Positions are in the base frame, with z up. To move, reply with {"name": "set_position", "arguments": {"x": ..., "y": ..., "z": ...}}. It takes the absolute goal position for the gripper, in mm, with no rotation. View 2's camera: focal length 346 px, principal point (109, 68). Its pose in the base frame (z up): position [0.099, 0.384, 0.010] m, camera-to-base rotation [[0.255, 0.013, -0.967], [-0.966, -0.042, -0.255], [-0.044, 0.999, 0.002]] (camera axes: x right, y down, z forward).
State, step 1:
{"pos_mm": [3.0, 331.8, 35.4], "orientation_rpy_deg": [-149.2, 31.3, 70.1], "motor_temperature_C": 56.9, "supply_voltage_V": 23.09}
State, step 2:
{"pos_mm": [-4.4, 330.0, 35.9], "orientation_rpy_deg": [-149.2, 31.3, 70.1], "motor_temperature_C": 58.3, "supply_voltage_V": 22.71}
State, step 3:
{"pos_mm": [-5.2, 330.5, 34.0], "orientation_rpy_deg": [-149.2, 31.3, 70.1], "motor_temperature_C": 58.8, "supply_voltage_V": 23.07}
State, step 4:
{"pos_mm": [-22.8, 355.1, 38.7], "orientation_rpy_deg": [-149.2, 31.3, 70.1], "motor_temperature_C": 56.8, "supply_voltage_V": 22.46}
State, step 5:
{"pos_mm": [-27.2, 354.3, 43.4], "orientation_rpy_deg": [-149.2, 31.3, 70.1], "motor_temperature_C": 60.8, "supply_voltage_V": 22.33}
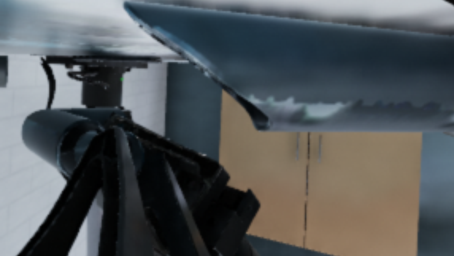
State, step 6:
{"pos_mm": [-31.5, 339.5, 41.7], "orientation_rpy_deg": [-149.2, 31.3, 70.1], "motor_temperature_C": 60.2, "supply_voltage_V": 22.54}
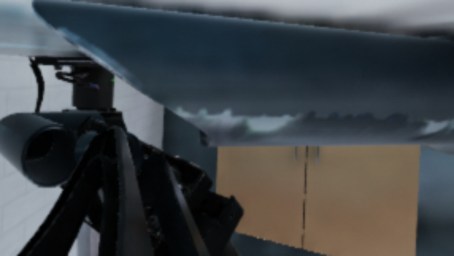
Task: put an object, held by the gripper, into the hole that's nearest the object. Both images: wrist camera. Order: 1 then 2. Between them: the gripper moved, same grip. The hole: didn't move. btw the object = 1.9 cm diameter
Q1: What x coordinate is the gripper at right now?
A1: -31.5 mm
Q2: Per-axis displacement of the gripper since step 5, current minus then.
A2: [-4.3, -14.8, -1.7]
